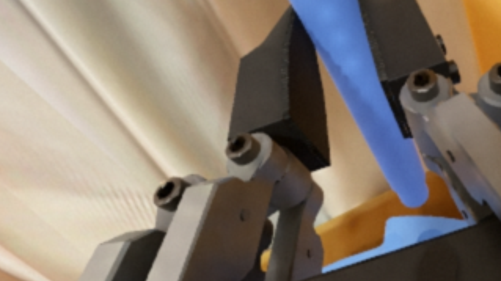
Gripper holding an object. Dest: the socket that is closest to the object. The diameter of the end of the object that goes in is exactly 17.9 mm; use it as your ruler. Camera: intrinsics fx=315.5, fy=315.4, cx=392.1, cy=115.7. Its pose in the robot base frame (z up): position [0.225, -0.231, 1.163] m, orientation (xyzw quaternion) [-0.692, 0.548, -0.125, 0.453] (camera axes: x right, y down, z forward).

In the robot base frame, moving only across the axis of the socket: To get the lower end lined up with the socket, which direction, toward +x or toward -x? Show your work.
Move to the right ≈ -3.2 mm, along [0.64, -0.77, 0.00]
Move further from the camera ≈ -13.5 mm, along [0.77, 0.64, 0.00]
x: -3.2 × 0.64 + -13.5 × 0.77 = -12.4 mm
Final answer: -x

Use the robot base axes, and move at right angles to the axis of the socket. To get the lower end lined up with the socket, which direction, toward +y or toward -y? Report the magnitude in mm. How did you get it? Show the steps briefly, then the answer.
Move to the right ≈ -3.2 mm, along [0.64, -0.77, 0.00]
Move further from the camera ≈ -13.5 mm, along [0.77, 0.64, 0.00]
y: -3.2 × -0.77 + -13.5 × 0.64 = -6.2 mm
Final answer: -y, 6.2 mm

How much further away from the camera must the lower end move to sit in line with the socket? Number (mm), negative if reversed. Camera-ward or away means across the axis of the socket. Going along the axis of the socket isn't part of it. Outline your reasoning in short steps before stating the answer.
Lower end at (414, 194), socket at (430, 242)
Gap along the axis ≈ 30.9 mm
Pushed straight in, it lands at (427, 223)
Its miss has a component of 18.2 px further from the camera
Scale that way ≈ 1.35 px/mm
Offset = 18.2 / 1.35 = 13.5 mm
Final answer: -13.5

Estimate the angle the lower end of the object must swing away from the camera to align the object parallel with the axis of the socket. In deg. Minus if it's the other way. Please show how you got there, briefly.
Lower end at (414, 194)
50 mm back along its center line: (393, 148)
If it were straight, that would be at (387, 134)
The difference has a component of 13.0 px nearer to the camera
At about 1.21 px/mm, that's 13.0 / 1.21 = 10.7 mm
Its rear end leans asin(10.7 / 50) = 12° that way, so its lower end points further from the camera
Final answer: -12

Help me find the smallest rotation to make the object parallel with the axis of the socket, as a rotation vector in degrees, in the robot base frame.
[-8, 10, 0]

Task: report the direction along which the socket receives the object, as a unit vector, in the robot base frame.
[0.00, 0.00, -1.00]

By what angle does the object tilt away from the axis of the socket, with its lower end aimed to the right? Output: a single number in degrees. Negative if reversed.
0
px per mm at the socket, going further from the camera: 1.4
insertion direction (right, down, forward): [0.32, 0.76, 0.56]
